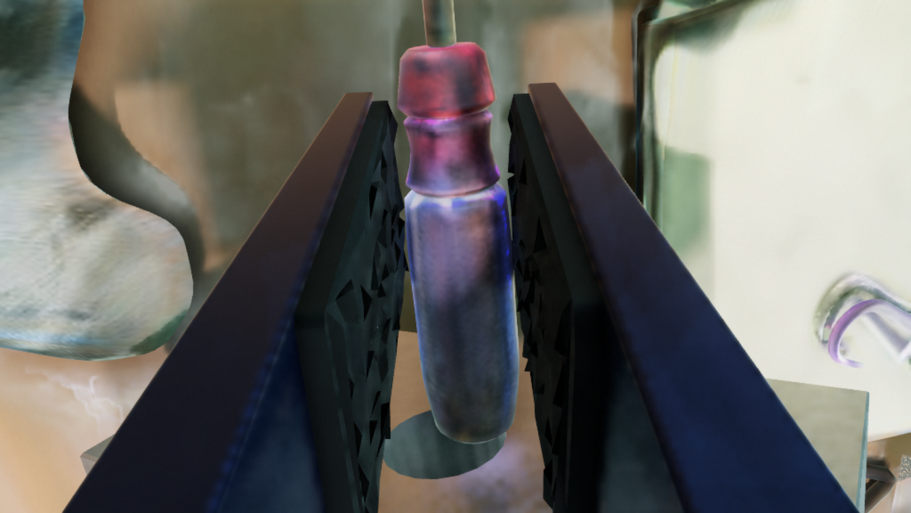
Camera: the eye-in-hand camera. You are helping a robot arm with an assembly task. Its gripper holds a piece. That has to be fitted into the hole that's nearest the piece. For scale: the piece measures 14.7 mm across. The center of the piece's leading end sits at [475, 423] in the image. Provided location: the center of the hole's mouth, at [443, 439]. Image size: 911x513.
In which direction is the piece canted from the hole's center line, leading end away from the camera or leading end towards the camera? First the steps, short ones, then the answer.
Leading end at [475, 423]
50 mm back along its center line: [446, 101]
If it were straight, that would be at [425, 100]
The difference has a component of 2.9 px towards the camera
At about 0.73 px/mm, that's 2.9 / 0.73 = 4.0 mm
Its rear end leans asin(4.0 / 50) = 5° that way, so its leading end points away from the camera
Answer: Away
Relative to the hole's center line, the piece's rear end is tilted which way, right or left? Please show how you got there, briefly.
Leading end at [475, 423]
50 mm back along its center line: [446, 101]
If it were straight, that would be at [425, 100]
The difference has a component of 19.6 px right
At about 7.58 px/mm, that's 19.6 / 7.58 = 2.6 mm
Its rear end leans asin(2.6 / 50) = 3° that way, so its leading end points left
Answer: Right
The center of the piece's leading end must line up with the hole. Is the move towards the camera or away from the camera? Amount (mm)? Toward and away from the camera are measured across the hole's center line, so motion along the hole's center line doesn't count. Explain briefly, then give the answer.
Leading end at [475, 423], hole at [443, 439]
Gap along the axis ≈ 3.1 mm
Pushed straight in, it lands at [478, 441]
Its miss has a component of 7.1 px towards the camera
Scale that way ≈ 3.5 px/mm
Offset = 7.1 / 3.5 = 2.0 mm
Answer: 2.0 mm away
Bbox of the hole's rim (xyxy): [381, 406, 505, 479]
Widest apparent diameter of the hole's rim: 125 px
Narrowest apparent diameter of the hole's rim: 69 px
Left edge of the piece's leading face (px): [435, 429]
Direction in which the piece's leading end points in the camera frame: [0.09, 0.92, 0.38]
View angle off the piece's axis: 54°
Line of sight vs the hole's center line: 58°
